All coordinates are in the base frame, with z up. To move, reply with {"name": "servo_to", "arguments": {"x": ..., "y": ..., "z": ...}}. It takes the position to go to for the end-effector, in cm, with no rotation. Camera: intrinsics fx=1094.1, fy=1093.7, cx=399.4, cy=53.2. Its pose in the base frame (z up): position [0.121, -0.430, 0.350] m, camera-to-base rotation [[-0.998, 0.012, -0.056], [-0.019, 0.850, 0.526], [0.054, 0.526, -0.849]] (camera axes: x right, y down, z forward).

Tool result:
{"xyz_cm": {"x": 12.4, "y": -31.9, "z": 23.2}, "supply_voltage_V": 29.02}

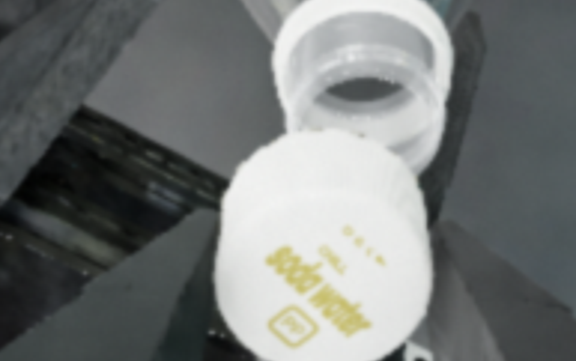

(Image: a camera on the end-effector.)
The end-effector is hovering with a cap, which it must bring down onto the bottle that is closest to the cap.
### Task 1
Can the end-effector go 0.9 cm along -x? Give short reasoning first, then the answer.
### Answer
Now at {"x": 12.4, "y": -31.9, "z": 23.2}
Move by {"x": -0.9, "y": 0.0, "z": 0.0}
x: 12.4 - 0.9 = 11.5
y: -31.9 + 0.0 = -31.9
z: 23.2 + 0.0 = 23.2
Final answer: {"name": "servo_to", "arguments": {"x": 11.5, "y": -31.9, "z": 23.2}}
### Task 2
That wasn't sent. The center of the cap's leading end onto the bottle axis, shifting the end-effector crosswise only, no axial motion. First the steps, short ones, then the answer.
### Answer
Now at {"x": 12.4, "y": -31.9, "z": 23.2}
Move by {"x": -0.7, "y": -0.3, "z": 0.0}
x: 12.4 - 0.7 = 11.7
y: -31.9 - 0.3 = -32.2
z: 23.2 + 0.0 = 23.2
Final answer: {"name": "servo_to", "arguments": {"x": 11.7, "y": -32.2, "z": 23.2}}
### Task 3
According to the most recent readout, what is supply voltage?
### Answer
29.02 V
